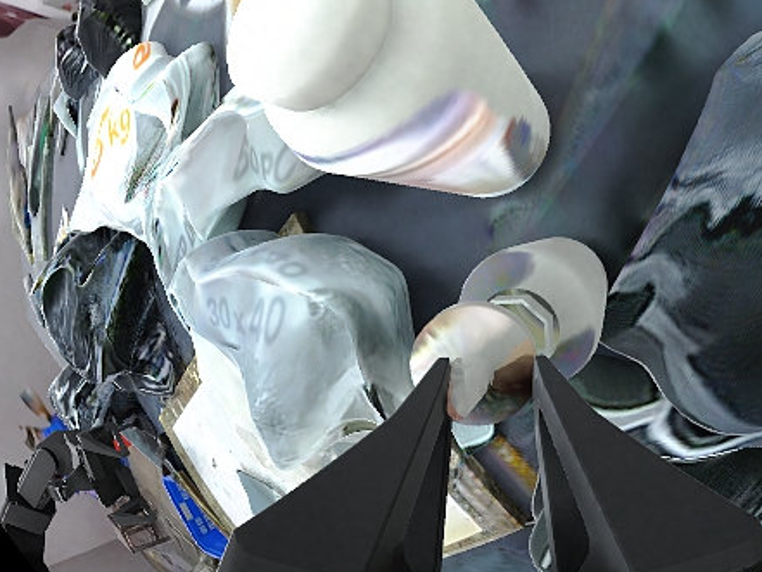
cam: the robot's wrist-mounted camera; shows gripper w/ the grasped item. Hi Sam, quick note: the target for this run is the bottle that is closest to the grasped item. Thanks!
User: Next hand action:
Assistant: Swing the grasped item's rear end 13 degrees left, pivoting on its leading end. Shift the grasped item 3.9 mm right. Then push it straight on.
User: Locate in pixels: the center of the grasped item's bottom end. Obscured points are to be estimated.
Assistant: [477, 356]
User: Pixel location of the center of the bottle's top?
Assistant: [509, 338]
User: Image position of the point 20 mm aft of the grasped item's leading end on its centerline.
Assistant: [469, 378]
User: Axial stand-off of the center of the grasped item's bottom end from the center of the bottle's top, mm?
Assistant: 25.0 mm
